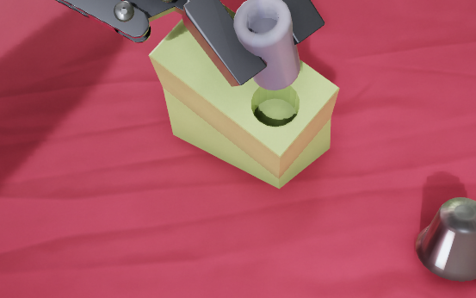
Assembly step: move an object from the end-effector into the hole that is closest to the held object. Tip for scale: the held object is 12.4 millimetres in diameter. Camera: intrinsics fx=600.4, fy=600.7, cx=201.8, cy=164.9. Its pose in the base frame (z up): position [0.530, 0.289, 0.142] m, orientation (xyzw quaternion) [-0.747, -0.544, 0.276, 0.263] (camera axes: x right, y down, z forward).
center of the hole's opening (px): (275, 103)
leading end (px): (275, 69)
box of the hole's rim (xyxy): [251, 81, 299, 126]
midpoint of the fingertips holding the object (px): (276, 59)
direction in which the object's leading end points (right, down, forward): [0.24, 0.29, 0.93]

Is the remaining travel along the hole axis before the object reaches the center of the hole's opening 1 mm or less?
no
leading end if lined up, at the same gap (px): (275, 80)
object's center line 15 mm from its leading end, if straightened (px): (276, 42)
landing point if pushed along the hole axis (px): (275, 93)

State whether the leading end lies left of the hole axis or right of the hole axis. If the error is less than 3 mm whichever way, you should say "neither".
neither

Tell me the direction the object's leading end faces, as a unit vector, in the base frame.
[-0.39, 0.24, -0.89]

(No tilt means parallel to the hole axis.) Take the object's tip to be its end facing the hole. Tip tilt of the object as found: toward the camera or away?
As found, the tip is tilted 2° toward the camera.

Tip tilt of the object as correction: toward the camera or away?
As correction, the tip should be tilted 2° away from the camera.

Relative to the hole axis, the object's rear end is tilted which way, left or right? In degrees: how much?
8° left

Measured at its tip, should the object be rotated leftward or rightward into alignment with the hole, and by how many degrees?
Leftward, 8°

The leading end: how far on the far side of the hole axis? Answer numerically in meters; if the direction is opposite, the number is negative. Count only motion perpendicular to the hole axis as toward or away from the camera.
+0.0030

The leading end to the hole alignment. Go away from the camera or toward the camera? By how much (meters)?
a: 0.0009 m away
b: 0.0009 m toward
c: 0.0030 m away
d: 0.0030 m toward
d

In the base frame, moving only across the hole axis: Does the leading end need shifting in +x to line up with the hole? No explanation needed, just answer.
yes

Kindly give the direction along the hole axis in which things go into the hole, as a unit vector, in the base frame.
[-0.47, 0.12, -0.87]
